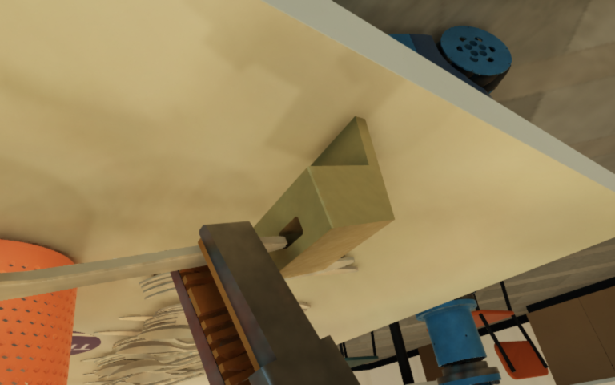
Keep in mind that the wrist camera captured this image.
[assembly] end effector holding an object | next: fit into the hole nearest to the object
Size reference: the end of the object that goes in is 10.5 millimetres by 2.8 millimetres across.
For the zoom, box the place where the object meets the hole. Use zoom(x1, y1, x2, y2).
zoom(240, 180, 340, 280)
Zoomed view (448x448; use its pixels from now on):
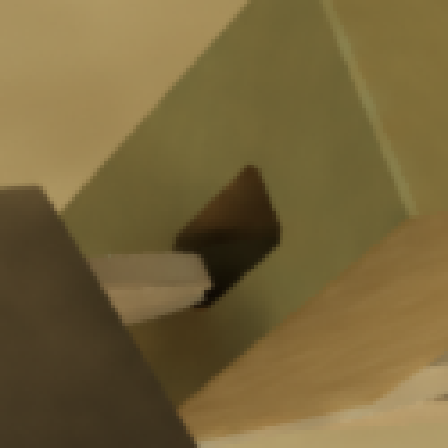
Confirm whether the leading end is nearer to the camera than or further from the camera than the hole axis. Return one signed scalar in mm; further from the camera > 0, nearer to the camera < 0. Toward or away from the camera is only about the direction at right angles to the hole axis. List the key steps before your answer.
Leading end at [202, 279], hole at [224, 240]
Gap along the axis ≈ 2.2 mm
Pushed straight in, it lands at [225, 276]
Its miss has a component of 4.7 px further from the camera
Scale that way ≈ 7.04 px/mm
Offset = 4.7 / 7.04 = 0.7 mm
So: 0.7
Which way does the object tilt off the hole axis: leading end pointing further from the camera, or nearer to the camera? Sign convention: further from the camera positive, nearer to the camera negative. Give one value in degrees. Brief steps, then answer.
If it were straight, the object would be seen about 57° from end-on
It's seen about 45° from end-on
Its tail end leans 57 - 45 = 12° nearer to the camera, so its leading end points further from the camera
So: 12
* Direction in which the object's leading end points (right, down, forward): [0.66, -0.02, 0.75]
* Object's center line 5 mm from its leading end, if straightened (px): [148, 288]
